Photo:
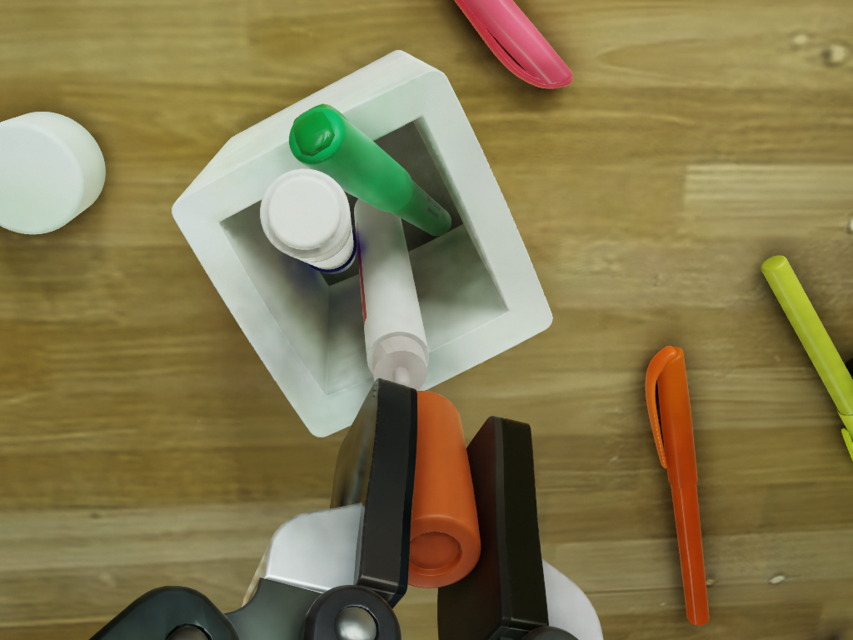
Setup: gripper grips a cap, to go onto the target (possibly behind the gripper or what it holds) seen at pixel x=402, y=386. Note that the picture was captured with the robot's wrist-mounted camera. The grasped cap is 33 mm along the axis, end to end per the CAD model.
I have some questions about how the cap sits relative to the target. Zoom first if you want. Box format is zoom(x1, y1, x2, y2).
zoom(290, 300, 520, 530)
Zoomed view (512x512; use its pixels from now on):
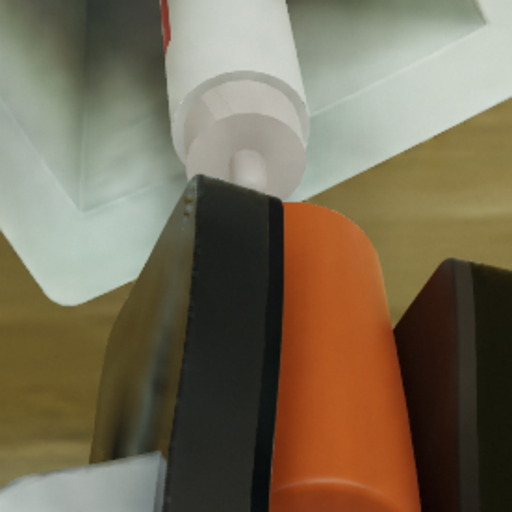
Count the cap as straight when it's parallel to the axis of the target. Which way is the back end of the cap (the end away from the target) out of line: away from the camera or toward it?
Away from the camera
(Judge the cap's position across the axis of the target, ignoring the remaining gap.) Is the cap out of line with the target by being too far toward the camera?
Yes
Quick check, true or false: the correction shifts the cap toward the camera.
False
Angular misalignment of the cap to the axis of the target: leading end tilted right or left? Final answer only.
Right
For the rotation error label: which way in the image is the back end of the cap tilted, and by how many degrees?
Left, 2°
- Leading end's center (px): x=286, y=280
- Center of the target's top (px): x=250, y=191
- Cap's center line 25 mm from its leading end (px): x=308, y=485
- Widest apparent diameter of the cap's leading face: 190 px
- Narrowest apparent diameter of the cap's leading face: 156 px
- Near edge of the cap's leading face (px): x=272, y=201
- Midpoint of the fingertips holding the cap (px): x=305, y=308
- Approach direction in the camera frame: [-0.10, -0.36, 0.93]
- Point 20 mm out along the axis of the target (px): x=266, y=294
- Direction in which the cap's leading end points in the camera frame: [-0.07, -0.46, 0.88]
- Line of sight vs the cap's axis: 35 deg
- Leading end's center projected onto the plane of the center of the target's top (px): x=264, y=160
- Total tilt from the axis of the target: 6 deg
